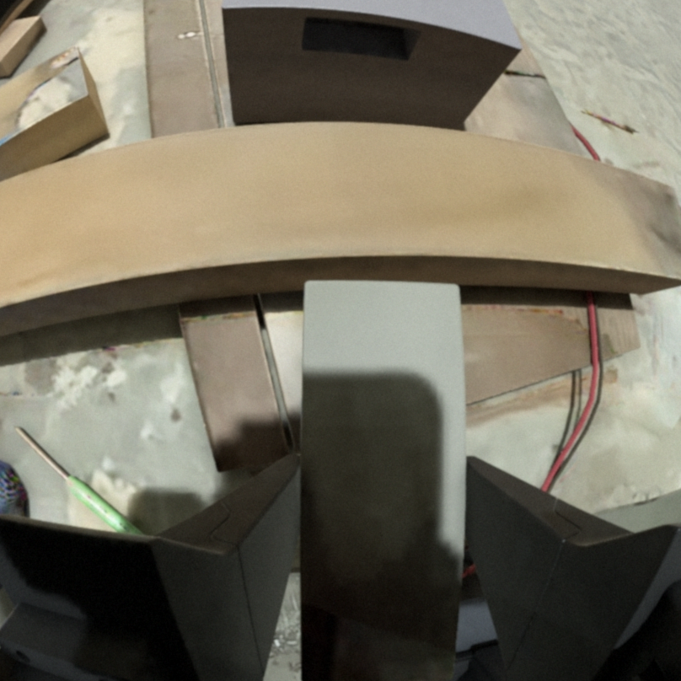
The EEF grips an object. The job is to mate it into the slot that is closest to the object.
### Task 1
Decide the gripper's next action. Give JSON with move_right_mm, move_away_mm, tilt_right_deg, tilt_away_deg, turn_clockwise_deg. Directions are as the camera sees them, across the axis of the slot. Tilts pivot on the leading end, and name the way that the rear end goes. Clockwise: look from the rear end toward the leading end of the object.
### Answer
{"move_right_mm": -0.4, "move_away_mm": 0.5, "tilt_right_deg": 1, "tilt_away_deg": 9, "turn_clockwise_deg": 10}

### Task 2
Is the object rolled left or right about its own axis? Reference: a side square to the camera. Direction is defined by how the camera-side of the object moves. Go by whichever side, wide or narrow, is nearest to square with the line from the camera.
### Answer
right

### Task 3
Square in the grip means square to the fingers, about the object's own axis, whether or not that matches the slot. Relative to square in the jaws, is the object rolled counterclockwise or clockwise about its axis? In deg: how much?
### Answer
0 deg
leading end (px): [380, 292]
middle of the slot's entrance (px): [360, 38]
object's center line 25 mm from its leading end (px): [381, 377]
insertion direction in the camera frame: [-0.03, -1.00, -0.06]
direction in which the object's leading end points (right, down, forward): [0.01, -1.00, 0.09]
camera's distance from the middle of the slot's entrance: 17.8 cm
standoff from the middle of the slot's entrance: 105.8 mm
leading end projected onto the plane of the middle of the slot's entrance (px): [361, 37]
